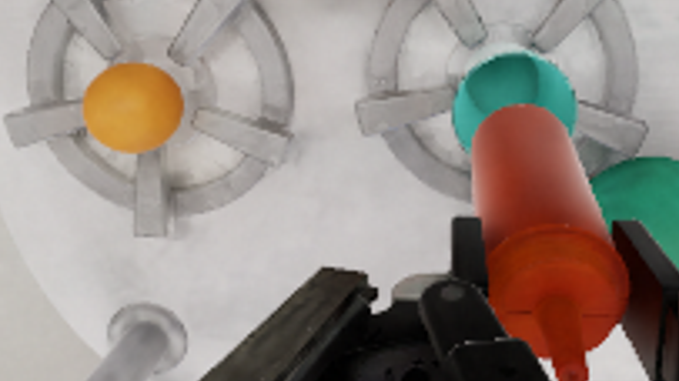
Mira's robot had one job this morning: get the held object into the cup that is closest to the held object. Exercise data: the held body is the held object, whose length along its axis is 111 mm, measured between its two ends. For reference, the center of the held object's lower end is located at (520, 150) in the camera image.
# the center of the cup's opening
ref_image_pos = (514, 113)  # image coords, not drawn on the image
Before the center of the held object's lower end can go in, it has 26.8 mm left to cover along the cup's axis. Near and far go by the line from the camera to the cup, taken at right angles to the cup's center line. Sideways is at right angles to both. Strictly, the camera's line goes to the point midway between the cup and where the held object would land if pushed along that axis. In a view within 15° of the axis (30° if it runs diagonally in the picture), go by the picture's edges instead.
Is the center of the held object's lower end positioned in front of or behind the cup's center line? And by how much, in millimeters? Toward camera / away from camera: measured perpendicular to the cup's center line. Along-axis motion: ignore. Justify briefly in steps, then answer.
Leading end at (520, 150), cup at (514, 113)
Gap along the axis ≈ 26.8 mm
Pushed straight in, it lands at (513, 130)
Its miss has a component of 15.0 px away from the viewer
Scale that way ≈ 2.5 px/mm
Offset = 15.0 / 2.5 = 6.0 mm
Answer: 6.0 mm behind

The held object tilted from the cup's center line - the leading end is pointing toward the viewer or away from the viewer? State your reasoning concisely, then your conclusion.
Leading end at (520, 150)
50 mm back along its center line: (536, 219)
If it were straight, that would be at (538, 202)
The difference has a component of 15.9 px away from the viewer
At about 3.38 px/mm, that's 15.9 / 3.38 = 4.7 mm
Its back end leans asin(4.7 / 50) = 5° that way, so its leading end points toward the viewer
Answer: Toward

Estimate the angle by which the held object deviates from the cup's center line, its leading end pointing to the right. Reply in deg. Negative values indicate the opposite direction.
+2
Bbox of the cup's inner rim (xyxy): [454, 54, 575, 170]
